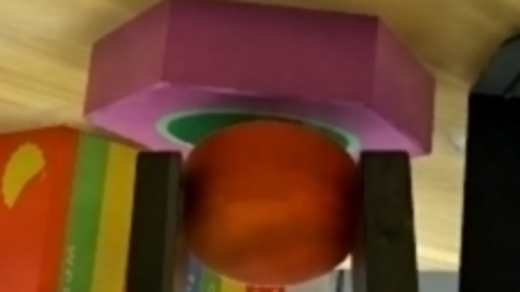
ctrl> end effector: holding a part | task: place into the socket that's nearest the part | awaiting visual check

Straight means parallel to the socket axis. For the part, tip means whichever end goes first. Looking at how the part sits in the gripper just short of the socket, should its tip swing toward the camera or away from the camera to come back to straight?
Its tip should swing 28° toward the camera.
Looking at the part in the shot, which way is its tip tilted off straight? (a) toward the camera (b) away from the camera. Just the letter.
b
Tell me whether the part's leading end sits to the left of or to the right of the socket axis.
right
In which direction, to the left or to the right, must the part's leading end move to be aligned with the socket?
left
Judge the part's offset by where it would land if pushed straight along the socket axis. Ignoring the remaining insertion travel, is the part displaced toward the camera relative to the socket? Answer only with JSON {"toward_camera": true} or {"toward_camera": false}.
{"toward_camera": true}
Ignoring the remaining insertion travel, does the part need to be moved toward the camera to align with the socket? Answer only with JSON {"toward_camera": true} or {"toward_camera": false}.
{"toward_camera": false}
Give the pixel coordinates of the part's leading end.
(270, 177)
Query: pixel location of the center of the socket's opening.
(257, 137)
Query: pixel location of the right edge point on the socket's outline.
(348, 146)
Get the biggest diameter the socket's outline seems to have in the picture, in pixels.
183 px
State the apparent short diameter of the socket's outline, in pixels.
42 px
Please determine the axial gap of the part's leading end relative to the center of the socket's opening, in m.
0.0111 m
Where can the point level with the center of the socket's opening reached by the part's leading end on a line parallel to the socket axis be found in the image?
(276, 113)
